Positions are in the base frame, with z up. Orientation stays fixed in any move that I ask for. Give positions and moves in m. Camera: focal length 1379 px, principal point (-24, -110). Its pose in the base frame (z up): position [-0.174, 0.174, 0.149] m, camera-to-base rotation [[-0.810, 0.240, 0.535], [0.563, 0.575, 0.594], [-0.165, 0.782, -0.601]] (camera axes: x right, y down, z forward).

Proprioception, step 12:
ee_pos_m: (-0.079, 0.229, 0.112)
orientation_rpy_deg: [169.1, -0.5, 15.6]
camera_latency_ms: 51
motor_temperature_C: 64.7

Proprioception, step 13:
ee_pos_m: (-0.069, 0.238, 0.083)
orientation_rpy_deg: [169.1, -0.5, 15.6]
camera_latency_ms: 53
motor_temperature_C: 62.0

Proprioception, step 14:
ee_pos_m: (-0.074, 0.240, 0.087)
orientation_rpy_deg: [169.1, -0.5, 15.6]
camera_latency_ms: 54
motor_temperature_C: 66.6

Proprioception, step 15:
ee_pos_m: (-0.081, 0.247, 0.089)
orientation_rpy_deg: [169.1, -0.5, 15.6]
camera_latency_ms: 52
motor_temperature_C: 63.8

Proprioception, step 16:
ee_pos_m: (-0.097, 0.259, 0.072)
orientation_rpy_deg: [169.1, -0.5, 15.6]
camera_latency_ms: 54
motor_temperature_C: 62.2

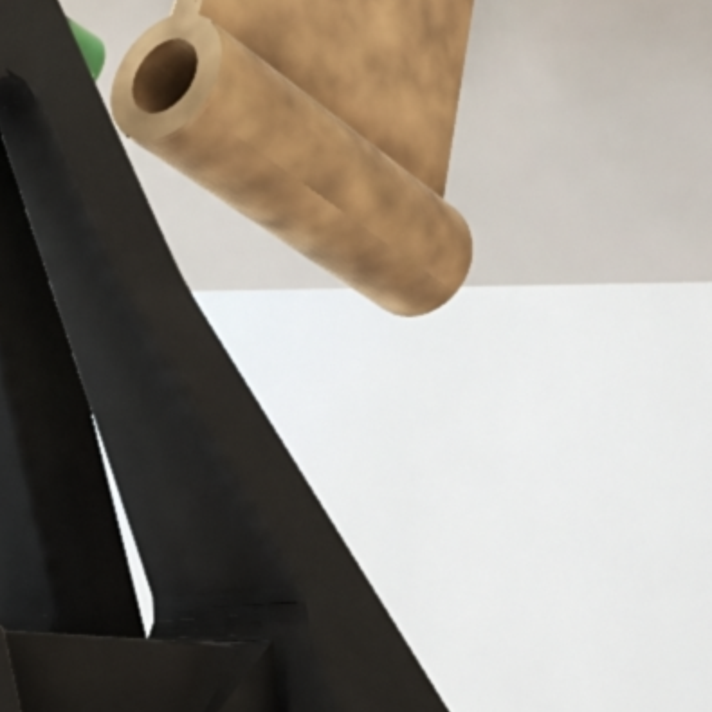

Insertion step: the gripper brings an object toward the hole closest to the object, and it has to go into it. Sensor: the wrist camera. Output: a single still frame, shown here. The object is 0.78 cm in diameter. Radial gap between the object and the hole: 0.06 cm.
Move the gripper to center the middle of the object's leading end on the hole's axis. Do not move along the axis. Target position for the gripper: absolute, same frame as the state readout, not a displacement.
(-0.100, 0.259, 0.068)
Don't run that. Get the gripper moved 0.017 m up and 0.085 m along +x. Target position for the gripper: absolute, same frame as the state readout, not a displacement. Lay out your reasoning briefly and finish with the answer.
Now at (-0.097, 0.259, 0.072)
Move by (0.085, 0.000, 0.017)
x: -0.097 + 0.085 = -0.012
y: 0.259 + 0.000 = 0.259
z: 0.072 + 0.017 = 0.089
Answer: (-0.012, 0.259, 0.089)
